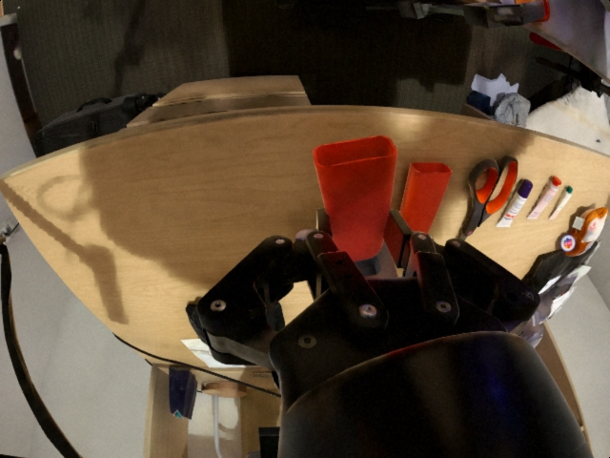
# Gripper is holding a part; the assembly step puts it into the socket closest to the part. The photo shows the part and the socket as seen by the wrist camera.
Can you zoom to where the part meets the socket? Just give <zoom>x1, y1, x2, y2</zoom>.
<zoom>280, 130, 480, 330</zoom>
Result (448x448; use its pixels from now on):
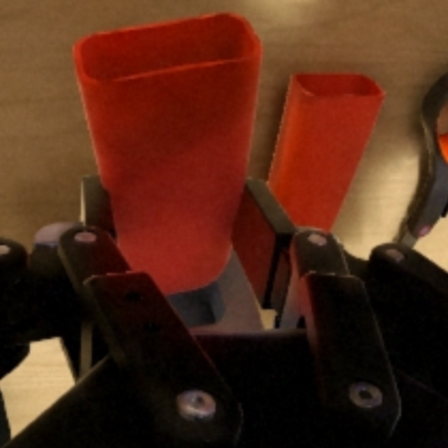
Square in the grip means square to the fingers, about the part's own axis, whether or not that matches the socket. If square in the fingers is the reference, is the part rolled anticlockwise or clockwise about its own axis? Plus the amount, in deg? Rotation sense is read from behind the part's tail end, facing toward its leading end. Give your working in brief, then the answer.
Across its leading end, its midline runs from [149, 281] to [201, 272]
Square in the fingers, that would run from [149, 278] to [202, 274]
So it's rolled about 7° anticlockwise
Answer: 7° anticlockwise
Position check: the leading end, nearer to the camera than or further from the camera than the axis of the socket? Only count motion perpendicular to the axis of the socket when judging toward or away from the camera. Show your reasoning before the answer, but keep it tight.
Leading end at [175, 276], socket at [170, 305]
Gap along the axis ≈ 2.7 mm
Pushed straight in, it lands at [175, 280]
Its miss has a component of 25.3 px further from the camera
Scale that way ≈ 2.42 px/mm
Offset = 25.3 / 2.42 = 10.5 mm
Answer: further
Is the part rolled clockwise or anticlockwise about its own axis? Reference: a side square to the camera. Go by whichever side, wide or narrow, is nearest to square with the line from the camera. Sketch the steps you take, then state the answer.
Across its leading end, its midline runs from [149, 281] to [201, 272]
Square to the camera, that would run from [149, 277] to [202, 276]
So it's rolled about 11° anticlockwise
Answer: anticlockwise
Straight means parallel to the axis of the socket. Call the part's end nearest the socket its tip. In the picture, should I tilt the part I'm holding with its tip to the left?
Yes
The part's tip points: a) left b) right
b
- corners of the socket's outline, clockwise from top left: [111, 289], [215, 272], [229, 321], [121, 339]
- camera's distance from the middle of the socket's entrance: 21.3 cm
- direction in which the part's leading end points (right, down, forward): [0.18, 0.57, 0.80]
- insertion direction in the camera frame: [0.08, 0.57, 0.82]
